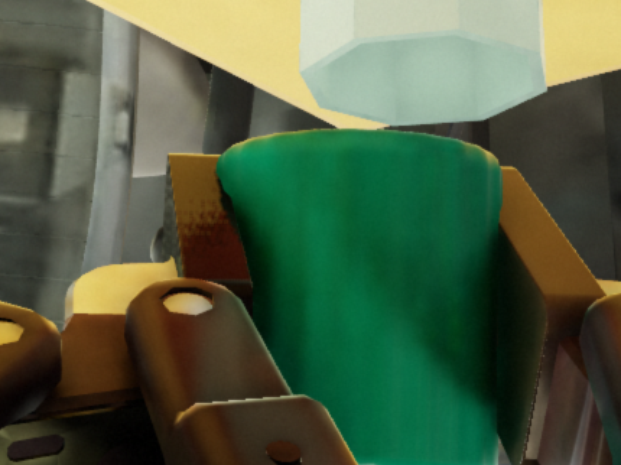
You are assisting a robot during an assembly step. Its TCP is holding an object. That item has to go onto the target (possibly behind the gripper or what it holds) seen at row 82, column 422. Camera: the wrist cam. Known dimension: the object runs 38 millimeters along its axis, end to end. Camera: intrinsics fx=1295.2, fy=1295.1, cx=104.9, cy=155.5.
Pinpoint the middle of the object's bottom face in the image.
[356, 157]
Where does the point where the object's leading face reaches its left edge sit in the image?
[218, 156]
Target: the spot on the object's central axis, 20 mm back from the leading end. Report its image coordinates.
[353, 319]
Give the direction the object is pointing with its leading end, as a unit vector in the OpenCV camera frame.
[0.06, -0.98, 0.21]
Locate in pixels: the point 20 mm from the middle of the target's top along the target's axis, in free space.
[426, 245]
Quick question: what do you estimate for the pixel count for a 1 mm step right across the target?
8.7
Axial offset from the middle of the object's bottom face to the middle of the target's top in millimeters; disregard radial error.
6.1 mm
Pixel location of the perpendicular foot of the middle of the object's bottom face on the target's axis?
[423, 131]
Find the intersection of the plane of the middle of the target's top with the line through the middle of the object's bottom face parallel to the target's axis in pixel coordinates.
[356, 112]
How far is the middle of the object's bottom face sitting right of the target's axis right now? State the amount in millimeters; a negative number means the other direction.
-7.9
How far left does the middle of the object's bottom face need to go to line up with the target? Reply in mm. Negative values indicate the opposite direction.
-7.9
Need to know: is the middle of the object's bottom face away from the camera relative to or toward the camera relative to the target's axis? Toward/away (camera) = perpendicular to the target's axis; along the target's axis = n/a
away
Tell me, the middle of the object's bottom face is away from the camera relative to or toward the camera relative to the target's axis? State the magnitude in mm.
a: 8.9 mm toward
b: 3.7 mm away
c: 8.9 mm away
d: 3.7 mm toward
c
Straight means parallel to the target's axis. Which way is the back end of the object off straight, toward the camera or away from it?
Away from the camera, by 7.4°.
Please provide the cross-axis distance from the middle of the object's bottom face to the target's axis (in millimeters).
11.9 mm
